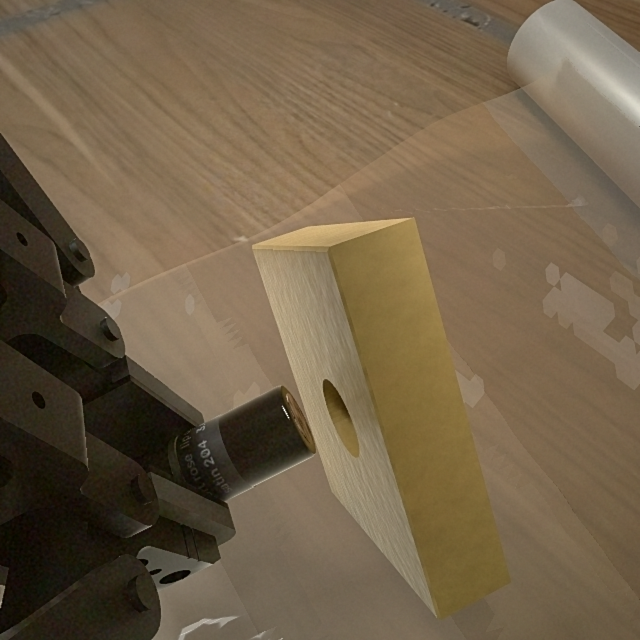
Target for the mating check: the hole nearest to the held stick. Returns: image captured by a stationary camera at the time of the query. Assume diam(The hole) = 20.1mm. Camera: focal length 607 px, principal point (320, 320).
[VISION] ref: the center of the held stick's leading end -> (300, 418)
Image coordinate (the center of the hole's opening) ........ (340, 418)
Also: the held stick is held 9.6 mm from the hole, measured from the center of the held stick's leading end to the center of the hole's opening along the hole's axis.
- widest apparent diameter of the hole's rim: 85 px
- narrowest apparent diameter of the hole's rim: 19 px
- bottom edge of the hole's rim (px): (356, 457)
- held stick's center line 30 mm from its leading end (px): (186, 475)
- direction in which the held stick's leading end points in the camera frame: [0.89, -0.46, -0.06]
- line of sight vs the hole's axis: 77.2°
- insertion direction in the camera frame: [0.91, -0.34, 0.25]
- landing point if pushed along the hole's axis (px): (337, 402)
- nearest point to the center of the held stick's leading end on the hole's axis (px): (303, 433)
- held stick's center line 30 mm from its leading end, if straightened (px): (174, 470)

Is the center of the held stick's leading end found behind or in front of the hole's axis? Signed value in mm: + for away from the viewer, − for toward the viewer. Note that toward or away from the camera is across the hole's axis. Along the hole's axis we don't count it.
-3.9

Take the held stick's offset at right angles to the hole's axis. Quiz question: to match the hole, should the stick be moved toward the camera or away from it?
Away from it

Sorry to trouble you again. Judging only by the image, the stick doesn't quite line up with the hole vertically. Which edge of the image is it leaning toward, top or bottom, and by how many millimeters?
Top, 3.5 mm

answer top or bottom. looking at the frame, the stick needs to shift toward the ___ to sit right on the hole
bottom

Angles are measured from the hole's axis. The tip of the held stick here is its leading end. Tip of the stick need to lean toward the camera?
No

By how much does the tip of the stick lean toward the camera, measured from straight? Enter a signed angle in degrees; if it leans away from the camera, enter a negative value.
18.7°
